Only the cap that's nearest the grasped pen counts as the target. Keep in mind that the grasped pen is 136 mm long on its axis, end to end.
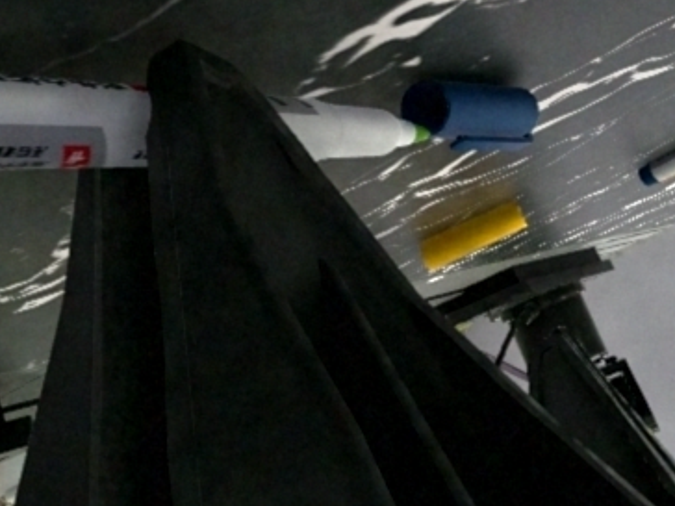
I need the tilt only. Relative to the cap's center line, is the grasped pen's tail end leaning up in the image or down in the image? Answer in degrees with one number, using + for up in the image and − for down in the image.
0

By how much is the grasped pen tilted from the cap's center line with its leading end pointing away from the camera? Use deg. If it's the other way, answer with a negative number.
0

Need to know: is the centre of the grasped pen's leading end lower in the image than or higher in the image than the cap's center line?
Lower

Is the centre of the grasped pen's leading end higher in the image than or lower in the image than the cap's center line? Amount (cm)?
Lower, 0.47 cm

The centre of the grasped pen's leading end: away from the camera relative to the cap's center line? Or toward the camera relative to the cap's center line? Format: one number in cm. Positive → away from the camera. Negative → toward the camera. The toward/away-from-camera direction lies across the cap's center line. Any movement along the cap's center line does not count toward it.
-0.20
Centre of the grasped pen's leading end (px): [427, 133]
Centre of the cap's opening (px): [425, 108]
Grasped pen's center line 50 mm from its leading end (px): [256, 129]
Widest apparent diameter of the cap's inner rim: 50 px
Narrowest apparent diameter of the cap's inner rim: 43 px
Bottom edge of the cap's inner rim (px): [424, 133]
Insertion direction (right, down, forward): [0.56, 0.02, 0.83]
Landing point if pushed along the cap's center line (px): [433, 133]
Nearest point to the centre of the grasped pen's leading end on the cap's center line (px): [419, 108]
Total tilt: 0°
